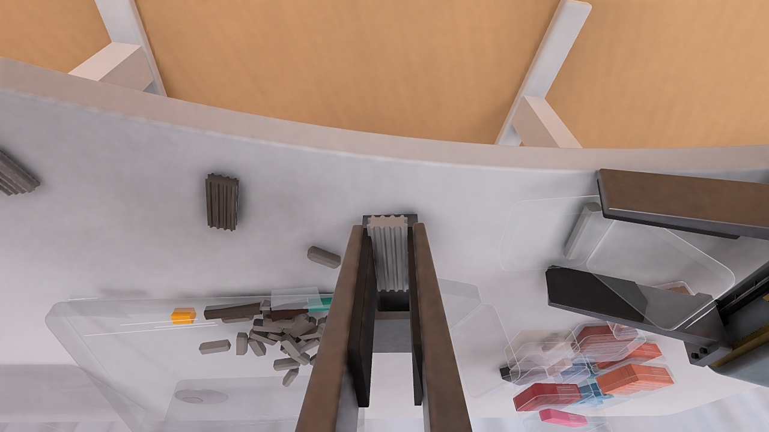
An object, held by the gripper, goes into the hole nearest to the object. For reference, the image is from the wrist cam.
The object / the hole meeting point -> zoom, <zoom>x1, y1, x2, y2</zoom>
<zoom>330, 190, 460, 320</zoom>
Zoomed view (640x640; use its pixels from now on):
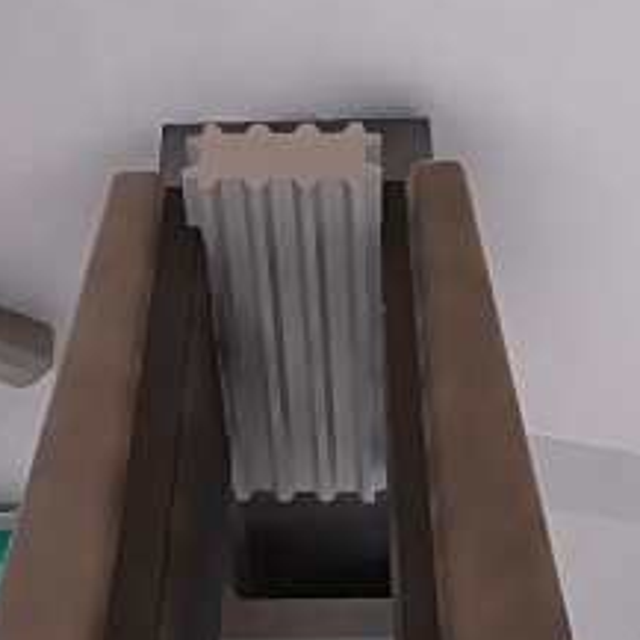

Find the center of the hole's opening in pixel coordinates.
(317, 548)

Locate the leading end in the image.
(305, 468)

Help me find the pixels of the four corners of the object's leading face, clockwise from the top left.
(227, 435), (387, 436), (387, 502), (221, 500)

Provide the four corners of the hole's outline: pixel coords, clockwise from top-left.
(226, 502), (407, 499), (412, 598), (223, 600)

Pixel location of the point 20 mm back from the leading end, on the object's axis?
(293, 308)

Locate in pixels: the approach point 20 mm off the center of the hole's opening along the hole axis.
(310, 430)

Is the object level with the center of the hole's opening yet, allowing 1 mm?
no

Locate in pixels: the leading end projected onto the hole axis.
(312, 467)

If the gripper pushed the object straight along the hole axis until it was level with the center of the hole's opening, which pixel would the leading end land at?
(311, 549)

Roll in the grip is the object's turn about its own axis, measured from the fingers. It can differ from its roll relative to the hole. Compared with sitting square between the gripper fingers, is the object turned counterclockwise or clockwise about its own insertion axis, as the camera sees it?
Clockwise

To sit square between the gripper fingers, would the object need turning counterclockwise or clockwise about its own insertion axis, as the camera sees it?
Counterclockwise

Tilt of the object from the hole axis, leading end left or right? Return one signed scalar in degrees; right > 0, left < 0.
0

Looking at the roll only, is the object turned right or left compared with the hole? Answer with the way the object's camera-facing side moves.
left

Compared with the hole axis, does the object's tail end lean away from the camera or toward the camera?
away

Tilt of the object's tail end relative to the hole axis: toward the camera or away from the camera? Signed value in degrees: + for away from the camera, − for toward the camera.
6
